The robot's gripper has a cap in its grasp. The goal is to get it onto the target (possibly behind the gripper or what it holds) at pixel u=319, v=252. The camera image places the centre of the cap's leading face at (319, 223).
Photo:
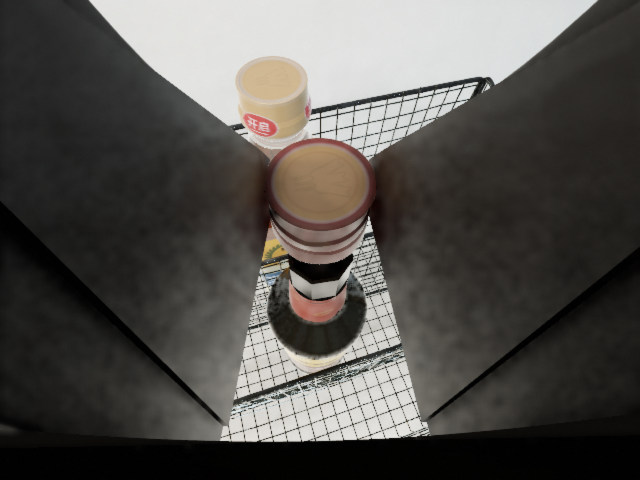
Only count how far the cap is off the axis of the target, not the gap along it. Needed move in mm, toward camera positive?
2.5 mm

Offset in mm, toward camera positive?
-2.5 mm
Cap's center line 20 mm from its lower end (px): (319, 189)
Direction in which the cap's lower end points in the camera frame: [-0.01, 0.44, 0.90]
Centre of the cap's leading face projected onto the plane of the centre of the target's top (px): (318, 246)
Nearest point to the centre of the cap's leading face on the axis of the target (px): (320, 229)
